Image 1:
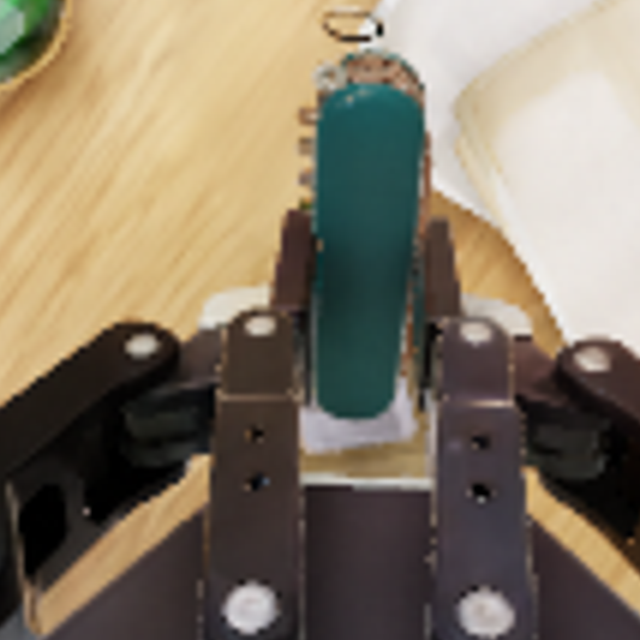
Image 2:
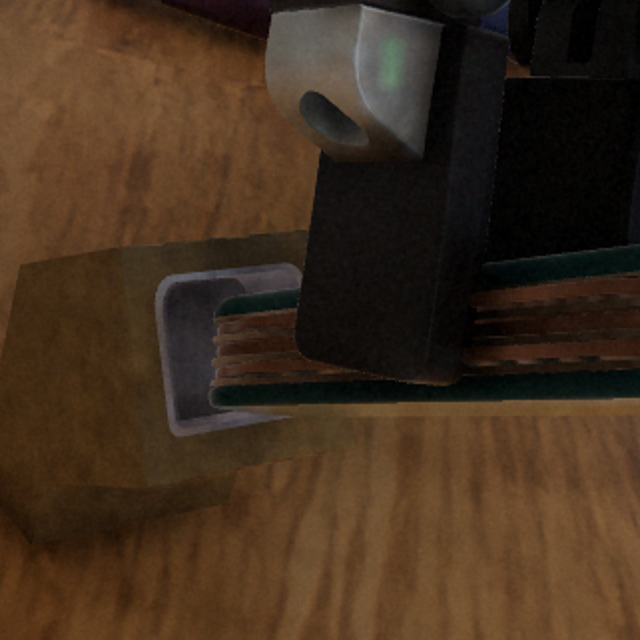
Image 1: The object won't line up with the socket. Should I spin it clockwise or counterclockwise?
Spin it 12° counterclockwise.

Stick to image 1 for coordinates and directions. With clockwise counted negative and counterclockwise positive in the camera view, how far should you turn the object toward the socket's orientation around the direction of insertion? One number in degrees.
+12°

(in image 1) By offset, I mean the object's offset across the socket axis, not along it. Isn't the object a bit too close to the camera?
No

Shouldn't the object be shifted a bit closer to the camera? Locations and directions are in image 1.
Yes

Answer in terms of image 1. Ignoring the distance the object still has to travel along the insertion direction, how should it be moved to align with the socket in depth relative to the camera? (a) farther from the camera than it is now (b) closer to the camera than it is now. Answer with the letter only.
b
